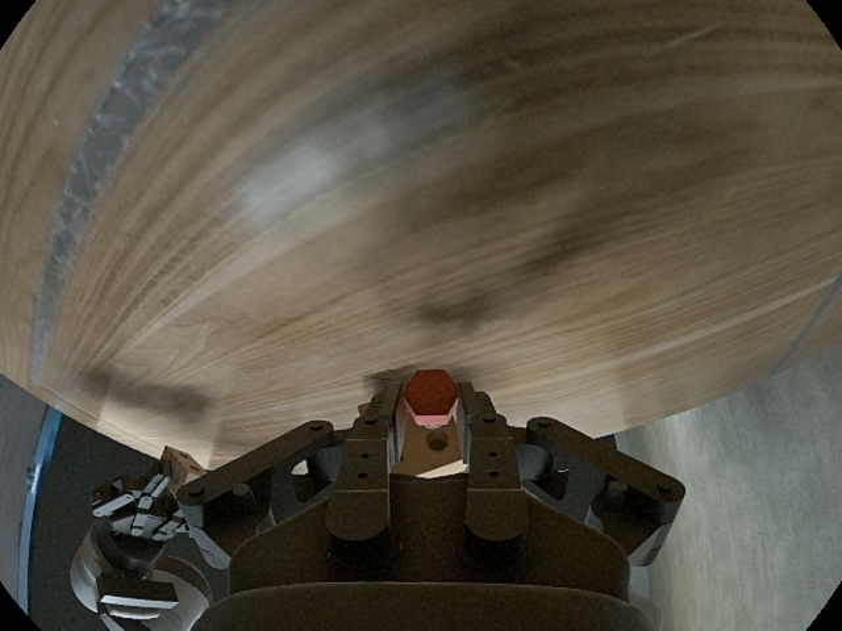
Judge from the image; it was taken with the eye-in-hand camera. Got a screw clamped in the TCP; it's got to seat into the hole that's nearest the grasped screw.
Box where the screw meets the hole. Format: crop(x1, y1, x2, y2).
crop(380, 340, 520, 480)
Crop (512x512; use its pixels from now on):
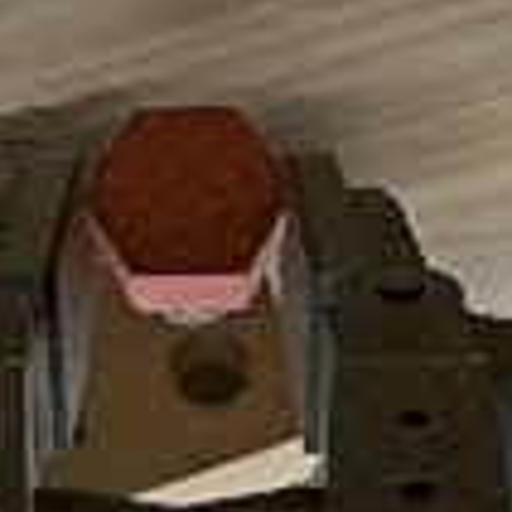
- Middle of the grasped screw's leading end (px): (193, 286)
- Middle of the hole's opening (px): (209, 368)
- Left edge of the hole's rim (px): (168, 368)
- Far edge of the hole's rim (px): (209, 329)
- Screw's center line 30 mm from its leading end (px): (188, 201)
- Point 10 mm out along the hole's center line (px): (209, 351)
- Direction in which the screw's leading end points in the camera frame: [0.05, 0.60, 0.80]
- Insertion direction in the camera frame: [0.04, 0.59, 0.80]

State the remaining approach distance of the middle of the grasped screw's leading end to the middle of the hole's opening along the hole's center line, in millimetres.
Unclear from this far: probably 23 to 45 mm. A closer look would settle it.
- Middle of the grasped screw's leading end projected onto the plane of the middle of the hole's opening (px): (194, 347)

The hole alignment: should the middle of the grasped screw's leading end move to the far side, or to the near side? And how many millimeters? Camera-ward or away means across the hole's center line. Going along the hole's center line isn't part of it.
Near side, 3.6 mm

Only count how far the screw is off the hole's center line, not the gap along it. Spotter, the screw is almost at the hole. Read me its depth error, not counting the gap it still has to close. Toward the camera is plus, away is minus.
-3.6 mm
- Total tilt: 1°
